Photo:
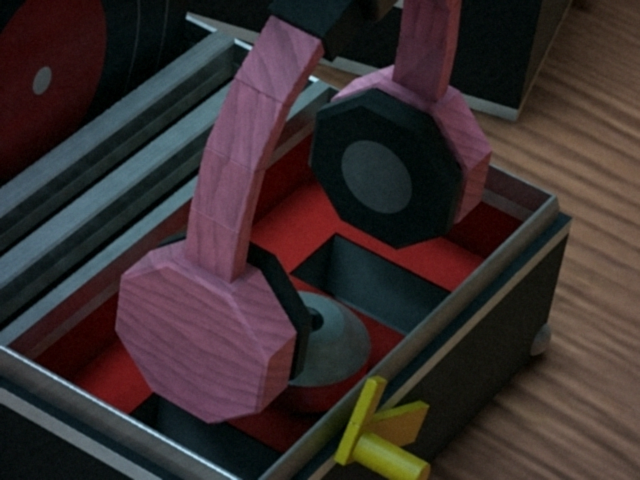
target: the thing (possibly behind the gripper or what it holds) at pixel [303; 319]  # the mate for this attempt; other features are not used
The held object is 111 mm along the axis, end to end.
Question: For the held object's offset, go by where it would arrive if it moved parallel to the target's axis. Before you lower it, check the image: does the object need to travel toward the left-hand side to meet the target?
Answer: No

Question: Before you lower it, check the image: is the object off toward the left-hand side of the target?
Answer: Yes

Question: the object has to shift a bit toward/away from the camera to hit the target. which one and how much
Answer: away, 2.1 mm

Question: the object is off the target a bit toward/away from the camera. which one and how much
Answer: toward, 2.1 mm

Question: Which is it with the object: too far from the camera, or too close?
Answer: Too close to the camera, 2.1 mm.

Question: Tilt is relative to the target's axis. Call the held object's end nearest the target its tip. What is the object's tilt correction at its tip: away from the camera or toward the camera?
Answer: The tip needs 2.0° toward the camera.

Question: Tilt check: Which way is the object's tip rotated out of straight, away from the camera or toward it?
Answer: The tip is rotated 2.0° away from the camera.
